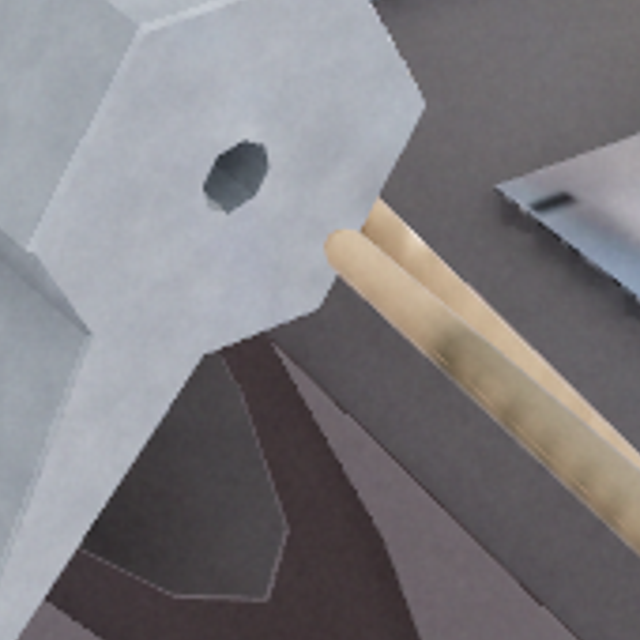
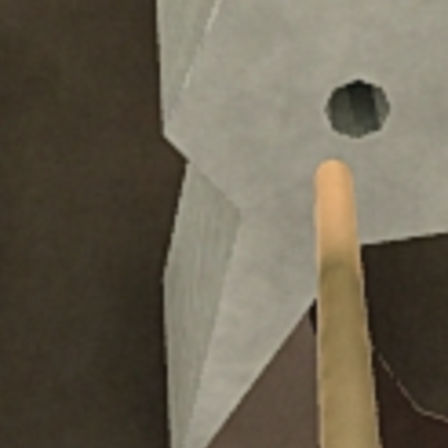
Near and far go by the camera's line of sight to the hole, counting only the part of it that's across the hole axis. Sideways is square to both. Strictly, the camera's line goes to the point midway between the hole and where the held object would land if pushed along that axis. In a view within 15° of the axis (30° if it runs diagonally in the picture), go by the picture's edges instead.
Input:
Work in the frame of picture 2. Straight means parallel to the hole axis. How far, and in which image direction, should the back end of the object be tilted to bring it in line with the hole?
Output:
4° to the right

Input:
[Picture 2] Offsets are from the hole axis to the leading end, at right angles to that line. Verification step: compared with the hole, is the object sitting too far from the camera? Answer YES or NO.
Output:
NO

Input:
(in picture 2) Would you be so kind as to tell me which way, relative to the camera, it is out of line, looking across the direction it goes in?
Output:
Toward the camera

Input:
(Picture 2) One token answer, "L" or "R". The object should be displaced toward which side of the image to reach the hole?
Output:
R
